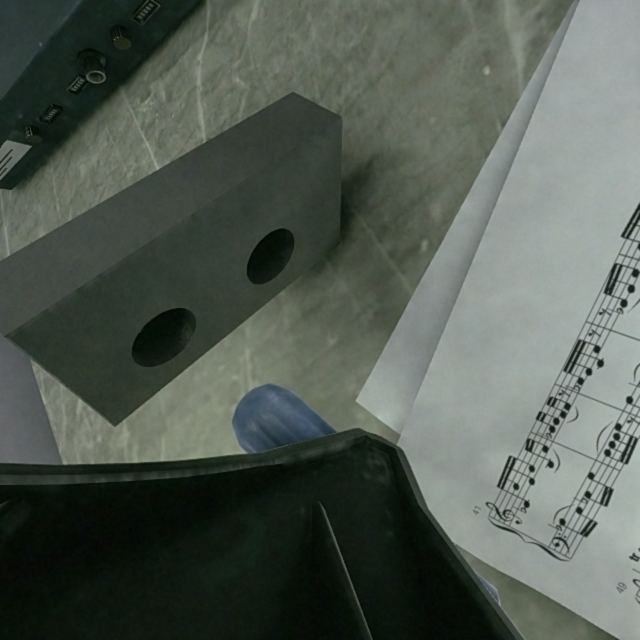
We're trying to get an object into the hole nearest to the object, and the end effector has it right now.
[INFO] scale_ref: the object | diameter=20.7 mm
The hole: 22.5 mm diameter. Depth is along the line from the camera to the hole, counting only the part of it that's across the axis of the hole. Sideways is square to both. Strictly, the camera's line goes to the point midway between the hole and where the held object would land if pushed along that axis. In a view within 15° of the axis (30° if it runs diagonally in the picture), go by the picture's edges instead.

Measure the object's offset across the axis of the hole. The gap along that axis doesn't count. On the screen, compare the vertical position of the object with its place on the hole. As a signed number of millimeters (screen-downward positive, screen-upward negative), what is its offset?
-3.9 mm
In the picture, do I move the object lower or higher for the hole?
Move it lower in the picture.
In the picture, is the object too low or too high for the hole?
It's too high in the picture.
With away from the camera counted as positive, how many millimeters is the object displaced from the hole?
2.3 mm
